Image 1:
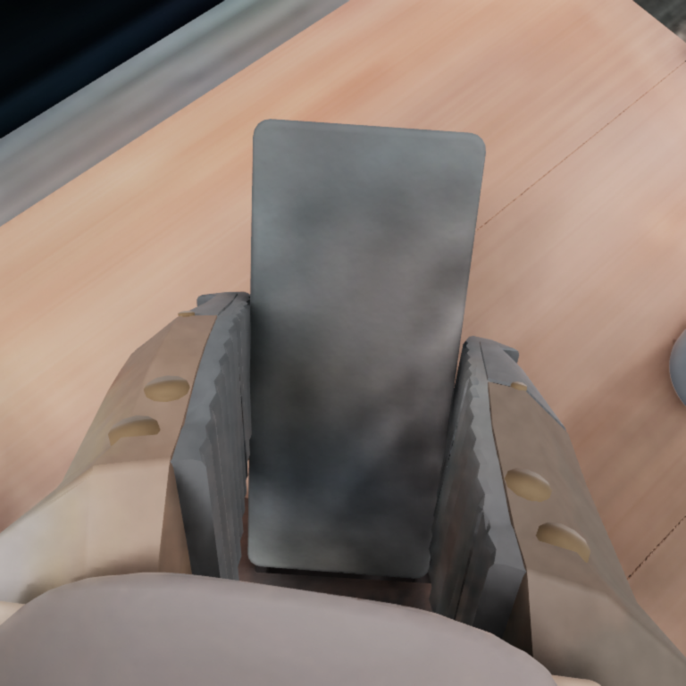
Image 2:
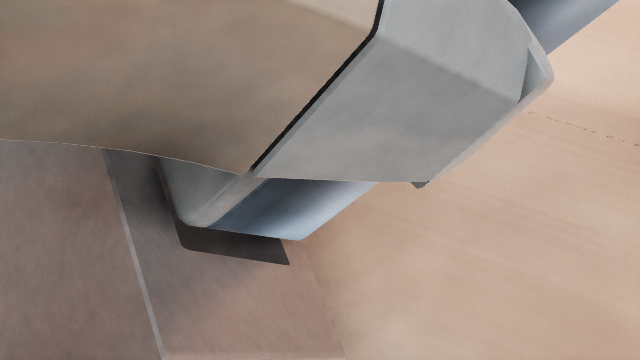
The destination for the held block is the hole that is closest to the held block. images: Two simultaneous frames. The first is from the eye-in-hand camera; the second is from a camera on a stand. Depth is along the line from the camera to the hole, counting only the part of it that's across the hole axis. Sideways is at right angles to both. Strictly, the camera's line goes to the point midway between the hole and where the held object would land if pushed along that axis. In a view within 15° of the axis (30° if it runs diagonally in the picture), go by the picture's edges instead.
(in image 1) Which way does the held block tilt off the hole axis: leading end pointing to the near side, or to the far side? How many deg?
5° to the far side

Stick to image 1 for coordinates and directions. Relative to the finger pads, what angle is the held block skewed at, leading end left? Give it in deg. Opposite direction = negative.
-1

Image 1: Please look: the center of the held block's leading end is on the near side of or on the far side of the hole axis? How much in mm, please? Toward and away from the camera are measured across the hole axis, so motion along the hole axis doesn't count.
0.6 mm to the near side

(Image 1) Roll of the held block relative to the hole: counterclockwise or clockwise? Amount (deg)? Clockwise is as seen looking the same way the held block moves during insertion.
1° clockwise

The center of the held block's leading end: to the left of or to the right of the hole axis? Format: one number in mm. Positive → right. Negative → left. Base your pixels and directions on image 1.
-2.3

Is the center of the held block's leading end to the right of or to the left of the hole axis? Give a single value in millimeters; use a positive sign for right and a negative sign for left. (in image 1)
-2.3
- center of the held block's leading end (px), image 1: x=339, y=538
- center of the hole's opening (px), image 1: x=346, y=544
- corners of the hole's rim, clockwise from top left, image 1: x=269, y=511, x=422, y=521, x=438, y=583, x=253, y=572
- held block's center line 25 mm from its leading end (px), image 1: x=344, y=470
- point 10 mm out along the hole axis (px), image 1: x=348, y=516
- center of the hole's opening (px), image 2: x=203, y=152
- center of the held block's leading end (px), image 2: x=205, y=137
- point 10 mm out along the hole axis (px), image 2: x=234, y=126
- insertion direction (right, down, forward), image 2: [-0.74, 0.54, 0.40]
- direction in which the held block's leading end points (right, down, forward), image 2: [-0.69, 0.55, 0.47]
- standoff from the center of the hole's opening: 2.2 mm
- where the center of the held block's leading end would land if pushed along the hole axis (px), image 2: x=198, y=143
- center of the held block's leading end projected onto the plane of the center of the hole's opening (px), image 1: x=339, y=544
